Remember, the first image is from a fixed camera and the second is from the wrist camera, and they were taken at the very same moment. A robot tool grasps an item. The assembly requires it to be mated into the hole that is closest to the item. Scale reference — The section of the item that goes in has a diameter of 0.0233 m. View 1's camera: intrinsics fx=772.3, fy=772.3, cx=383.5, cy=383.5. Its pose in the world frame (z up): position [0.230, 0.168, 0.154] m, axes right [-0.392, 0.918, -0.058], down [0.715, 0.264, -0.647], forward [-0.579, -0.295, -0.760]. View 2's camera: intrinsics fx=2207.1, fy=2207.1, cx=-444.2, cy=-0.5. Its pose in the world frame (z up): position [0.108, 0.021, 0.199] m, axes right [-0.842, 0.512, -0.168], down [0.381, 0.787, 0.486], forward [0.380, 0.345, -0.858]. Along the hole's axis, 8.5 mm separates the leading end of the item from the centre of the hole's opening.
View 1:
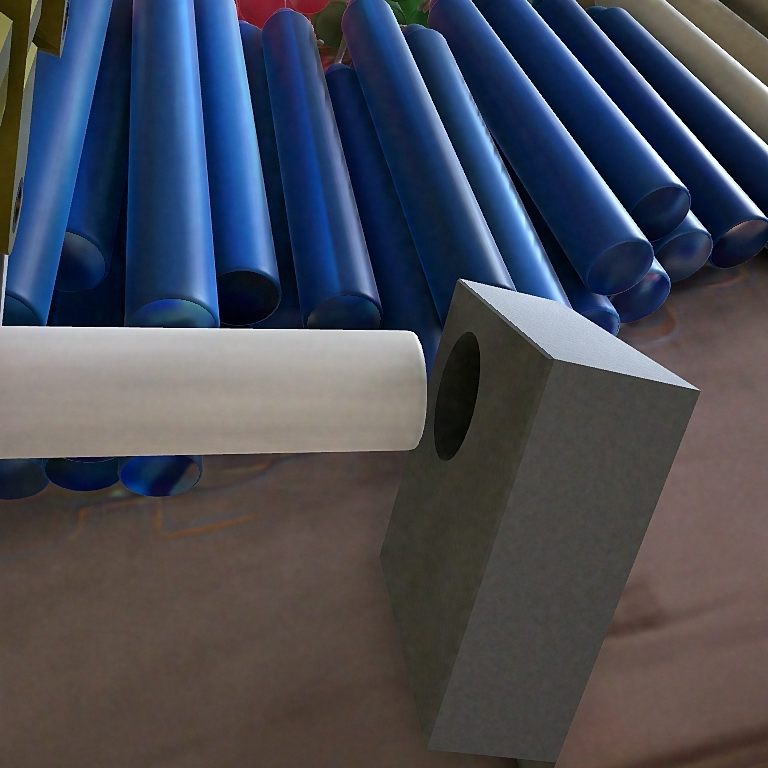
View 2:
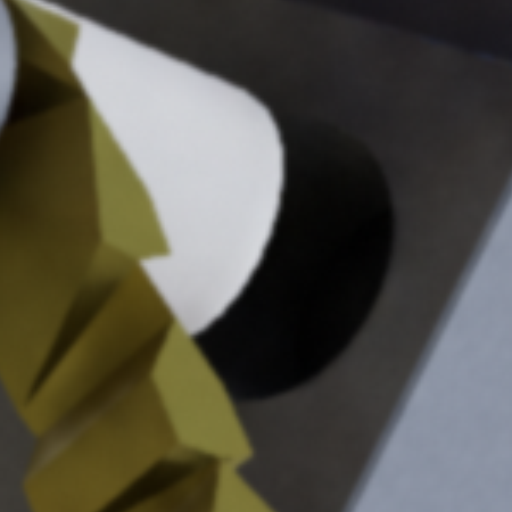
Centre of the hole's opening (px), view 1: [455, 396]
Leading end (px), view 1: [413, 390]
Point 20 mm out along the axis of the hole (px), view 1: [357, 376]
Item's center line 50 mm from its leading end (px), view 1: [148, 391]
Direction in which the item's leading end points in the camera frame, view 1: [0.98, 0.00, 0.20]
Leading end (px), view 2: [194, 218]
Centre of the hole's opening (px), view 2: [264, 256]
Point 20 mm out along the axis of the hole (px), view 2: [105, 174]
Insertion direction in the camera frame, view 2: [0.80, 0.39, 0.45]
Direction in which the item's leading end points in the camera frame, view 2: [0.89, 0.37, 0.28]
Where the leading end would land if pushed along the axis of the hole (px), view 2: [260, 252]
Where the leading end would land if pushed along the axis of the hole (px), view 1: [454, 398]

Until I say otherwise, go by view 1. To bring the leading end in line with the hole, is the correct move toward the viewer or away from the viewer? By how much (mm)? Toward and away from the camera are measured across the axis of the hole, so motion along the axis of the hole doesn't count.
Toward, 0.3 mm

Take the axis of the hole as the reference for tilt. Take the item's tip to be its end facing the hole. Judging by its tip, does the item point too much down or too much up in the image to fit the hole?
up

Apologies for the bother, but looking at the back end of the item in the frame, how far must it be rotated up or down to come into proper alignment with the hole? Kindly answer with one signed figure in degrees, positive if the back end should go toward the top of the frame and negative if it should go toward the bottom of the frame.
+11°
